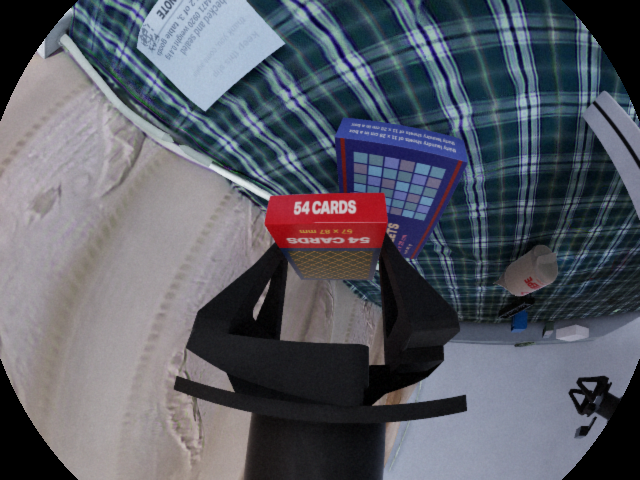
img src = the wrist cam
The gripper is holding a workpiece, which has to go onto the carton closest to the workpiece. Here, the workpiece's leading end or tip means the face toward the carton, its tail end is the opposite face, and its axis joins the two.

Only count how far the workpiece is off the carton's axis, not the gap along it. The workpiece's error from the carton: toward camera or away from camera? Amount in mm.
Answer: Away from camera, 9.8 mm.
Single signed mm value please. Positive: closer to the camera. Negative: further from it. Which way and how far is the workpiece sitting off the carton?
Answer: -9.8
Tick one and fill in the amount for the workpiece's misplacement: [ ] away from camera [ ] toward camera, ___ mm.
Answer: Away from camera, 9.8 mm
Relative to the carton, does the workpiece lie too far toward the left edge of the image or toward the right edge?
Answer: It lies too far toward the left edge.
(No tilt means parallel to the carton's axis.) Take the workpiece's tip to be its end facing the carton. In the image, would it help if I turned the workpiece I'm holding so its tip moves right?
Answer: Yes
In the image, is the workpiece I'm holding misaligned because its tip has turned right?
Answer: No
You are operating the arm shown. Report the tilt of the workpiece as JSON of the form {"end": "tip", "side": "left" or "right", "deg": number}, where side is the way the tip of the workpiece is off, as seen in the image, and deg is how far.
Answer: {"end": "tip", "side": "left", "deg": 14}
